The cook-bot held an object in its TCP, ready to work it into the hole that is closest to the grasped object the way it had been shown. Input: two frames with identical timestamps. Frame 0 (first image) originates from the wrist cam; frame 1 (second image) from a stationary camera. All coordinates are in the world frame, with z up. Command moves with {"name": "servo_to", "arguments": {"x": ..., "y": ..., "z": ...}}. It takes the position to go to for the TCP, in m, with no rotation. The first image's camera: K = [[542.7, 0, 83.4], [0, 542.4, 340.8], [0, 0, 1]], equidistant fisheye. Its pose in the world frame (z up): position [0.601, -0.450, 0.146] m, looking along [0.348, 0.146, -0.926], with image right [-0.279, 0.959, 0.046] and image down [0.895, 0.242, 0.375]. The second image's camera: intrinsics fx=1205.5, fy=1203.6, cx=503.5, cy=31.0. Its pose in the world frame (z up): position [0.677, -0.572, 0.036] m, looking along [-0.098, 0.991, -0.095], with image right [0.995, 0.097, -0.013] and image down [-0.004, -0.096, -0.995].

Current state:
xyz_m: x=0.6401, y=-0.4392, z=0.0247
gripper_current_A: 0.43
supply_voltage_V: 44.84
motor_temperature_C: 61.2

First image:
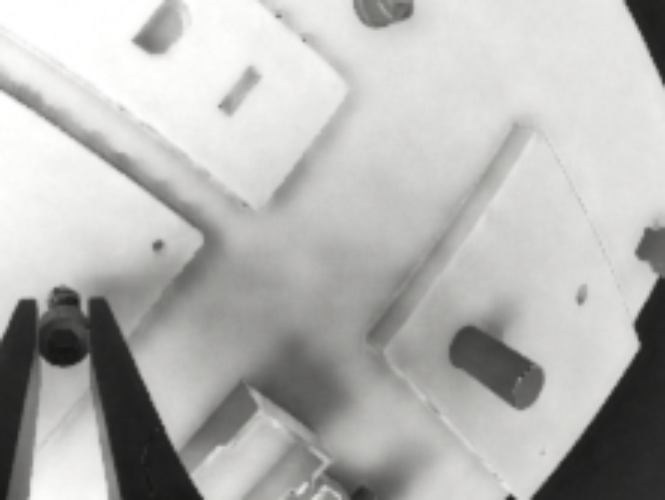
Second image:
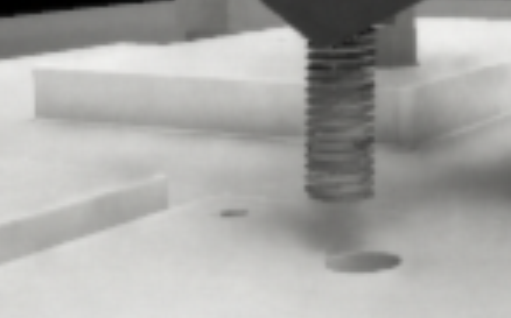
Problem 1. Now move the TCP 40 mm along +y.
{"name": "servo_to", "arguments": {"x": 0.6401, "y": -0.3992, "z": 0.0247}}
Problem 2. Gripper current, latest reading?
0.43 A
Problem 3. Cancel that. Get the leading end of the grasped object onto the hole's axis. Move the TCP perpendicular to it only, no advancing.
{"name": "servo_to", "arguments": {"x": 0.6427, "y": -0.4392, "z": 0.0247}}
